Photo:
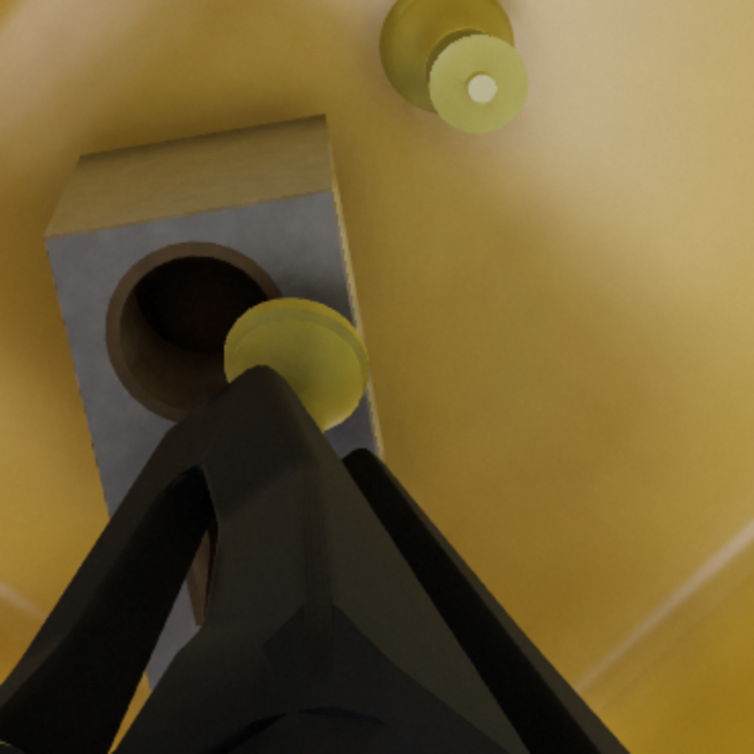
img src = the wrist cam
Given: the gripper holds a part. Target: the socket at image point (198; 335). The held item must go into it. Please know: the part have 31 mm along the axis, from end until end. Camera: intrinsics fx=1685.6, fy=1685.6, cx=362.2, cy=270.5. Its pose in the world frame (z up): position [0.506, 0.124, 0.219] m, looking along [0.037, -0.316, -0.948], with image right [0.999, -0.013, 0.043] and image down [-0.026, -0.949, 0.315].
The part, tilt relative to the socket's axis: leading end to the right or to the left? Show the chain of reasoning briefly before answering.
Leading end at (297, 356)
10 mm back along its center line: (288, 418)
If it were straight, that would be at (297, 391)
The difference has a component of 7.2 px to the left
At about 9.62 px/mm, that's 7.2 / 9.62 = 0.7 mm
Its back end leans asin(0.7 / 10) = 4° that way, so its leading end points to the right
Final answer: right
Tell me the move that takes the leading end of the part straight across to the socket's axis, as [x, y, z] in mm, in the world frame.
[-11.1, 0.0, 0.0]
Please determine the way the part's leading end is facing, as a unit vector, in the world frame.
[0.11, 0.32, -0.94]
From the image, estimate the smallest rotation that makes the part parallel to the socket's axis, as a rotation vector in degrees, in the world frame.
[-19, 6, 0]
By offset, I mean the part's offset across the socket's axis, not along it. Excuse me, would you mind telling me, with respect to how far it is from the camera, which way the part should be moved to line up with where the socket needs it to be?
Farther from the camera
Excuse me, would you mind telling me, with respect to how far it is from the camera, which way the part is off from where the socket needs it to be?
Too near the camera
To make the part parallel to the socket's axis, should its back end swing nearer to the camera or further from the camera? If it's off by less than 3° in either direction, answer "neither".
nearer
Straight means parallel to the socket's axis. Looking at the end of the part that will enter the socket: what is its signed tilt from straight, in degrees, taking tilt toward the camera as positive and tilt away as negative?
20°
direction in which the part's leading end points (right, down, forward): [0.06, -0.61, 0.79]
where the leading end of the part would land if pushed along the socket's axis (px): (296, 332)
